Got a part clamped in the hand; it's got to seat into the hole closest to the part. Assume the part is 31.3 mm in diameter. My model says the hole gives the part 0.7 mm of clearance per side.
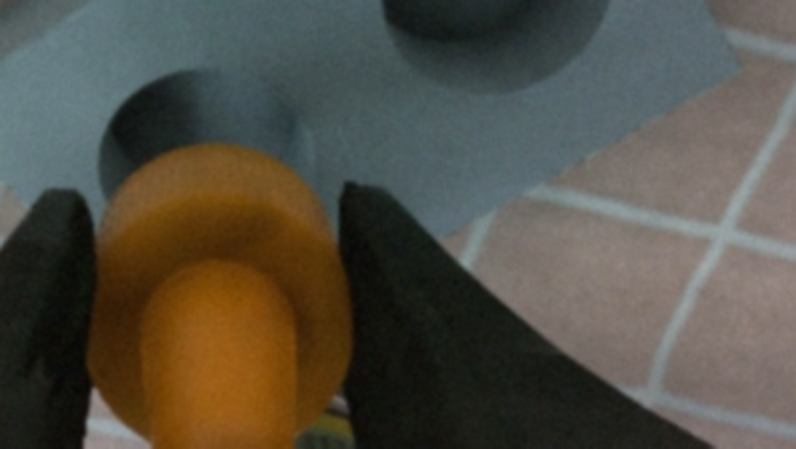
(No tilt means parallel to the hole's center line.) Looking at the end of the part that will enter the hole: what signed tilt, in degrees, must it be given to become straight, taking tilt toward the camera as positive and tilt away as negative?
13°
